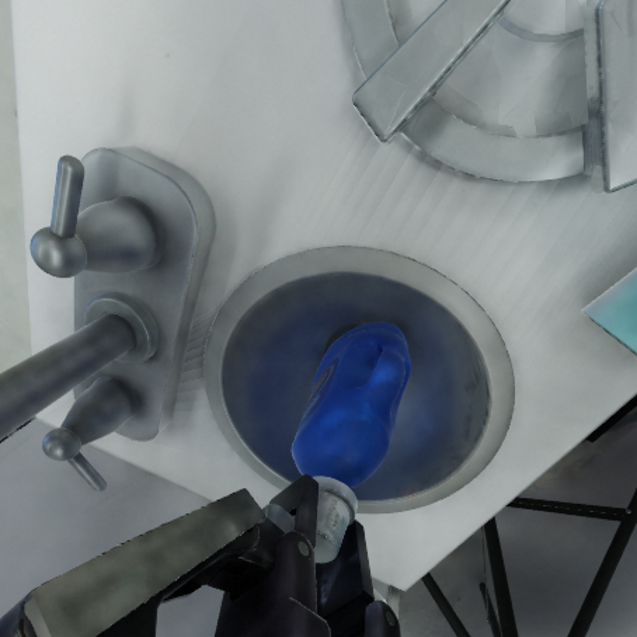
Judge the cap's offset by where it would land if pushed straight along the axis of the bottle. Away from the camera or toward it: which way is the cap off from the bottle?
away

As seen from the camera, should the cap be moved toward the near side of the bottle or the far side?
near

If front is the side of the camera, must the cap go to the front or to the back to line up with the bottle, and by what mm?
To the front, 3 mm.
